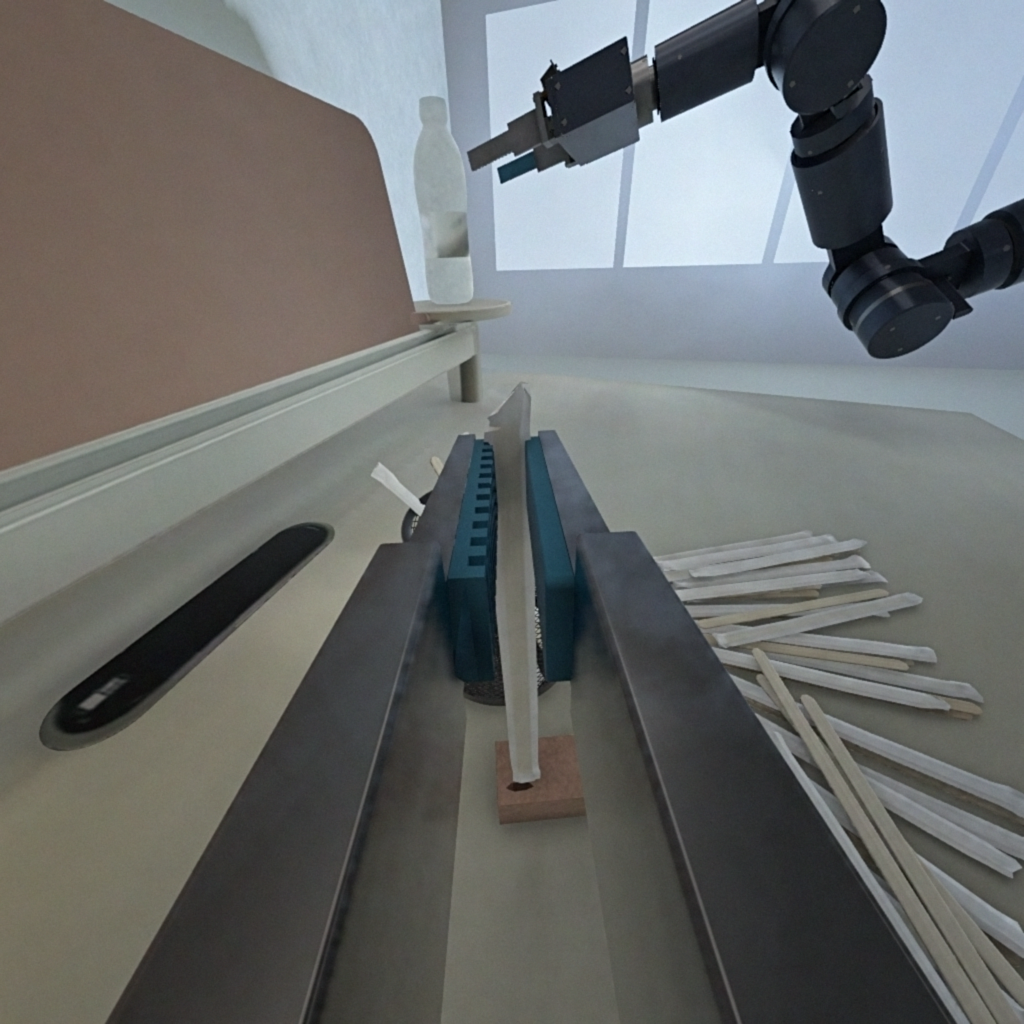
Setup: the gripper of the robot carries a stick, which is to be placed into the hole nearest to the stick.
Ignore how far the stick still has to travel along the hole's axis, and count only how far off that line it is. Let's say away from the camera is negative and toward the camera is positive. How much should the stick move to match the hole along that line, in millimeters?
-5.3 mm

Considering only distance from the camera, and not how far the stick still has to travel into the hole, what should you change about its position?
Move it farther from the camera

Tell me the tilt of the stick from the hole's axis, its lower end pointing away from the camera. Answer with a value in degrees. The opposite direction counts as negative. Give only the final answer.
0

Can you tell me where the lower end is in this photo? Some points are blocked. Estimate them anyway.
(526, 779)

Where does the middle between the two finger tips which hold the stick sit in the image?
(508, 471)

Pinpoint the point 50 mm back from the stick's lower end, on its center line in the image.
(522, 702)

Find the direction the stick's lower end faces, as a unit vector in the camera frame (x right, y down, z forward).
[0.04, 0.84, 0.54]

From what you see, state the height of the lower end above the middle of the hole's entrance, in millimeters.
17.4 mm

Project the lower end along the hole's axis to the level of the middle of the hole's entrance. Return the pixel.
(526, 800)

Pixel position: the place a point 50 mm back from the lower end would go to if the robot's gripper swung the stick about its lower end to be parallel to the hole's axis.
(524, 701)

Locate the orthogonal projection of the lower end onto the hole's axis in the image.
(519, 764)
